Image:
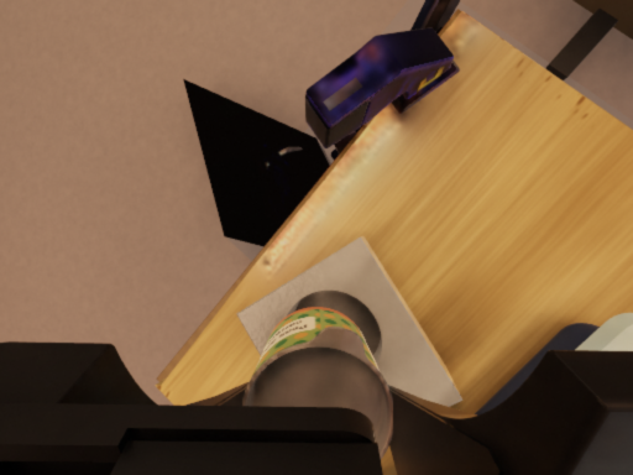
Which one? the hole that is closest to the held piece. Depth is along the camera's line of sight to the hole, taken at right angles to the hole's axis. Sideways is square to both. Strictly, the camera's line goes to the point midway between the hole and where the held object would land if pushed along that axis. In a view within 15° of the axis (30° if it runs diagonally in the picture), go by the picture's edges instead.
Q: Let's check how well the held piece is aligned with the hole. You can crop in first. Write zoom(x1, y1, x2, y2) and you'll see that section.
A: zoom(230, 230, 450, 450)
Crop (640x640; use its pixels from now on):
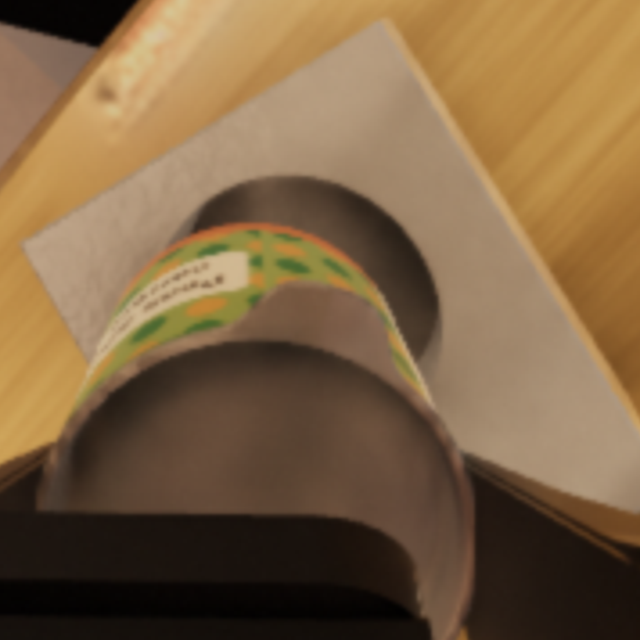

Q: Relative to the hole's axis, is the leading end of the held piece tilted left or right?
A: Left

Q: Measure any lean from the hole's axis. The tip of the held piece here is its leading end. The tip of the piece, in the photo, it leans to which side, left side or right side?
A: left

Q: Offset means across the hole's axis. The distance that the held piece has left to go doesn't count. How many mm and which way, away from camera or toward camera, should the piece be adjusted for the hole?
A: 6.9 mm toward the camera.

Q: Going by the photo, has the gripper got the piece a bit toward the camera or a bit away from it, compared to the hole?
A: A bit away from the camera, 6.9 mm.

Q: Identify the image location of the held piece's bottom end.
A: [251, 370]

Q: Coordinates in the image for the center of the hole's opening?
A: [292, 321]

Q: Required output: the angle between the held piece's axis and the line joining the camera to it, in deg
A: 25

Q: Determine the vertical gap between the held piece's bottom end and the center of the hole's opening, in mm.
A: 15.7

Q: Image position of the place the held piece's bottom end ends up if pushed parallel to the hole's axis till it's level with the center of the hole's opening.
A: [264, 342]

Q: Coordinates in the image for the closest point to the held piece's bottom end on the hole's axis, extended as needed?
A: [281, 348]
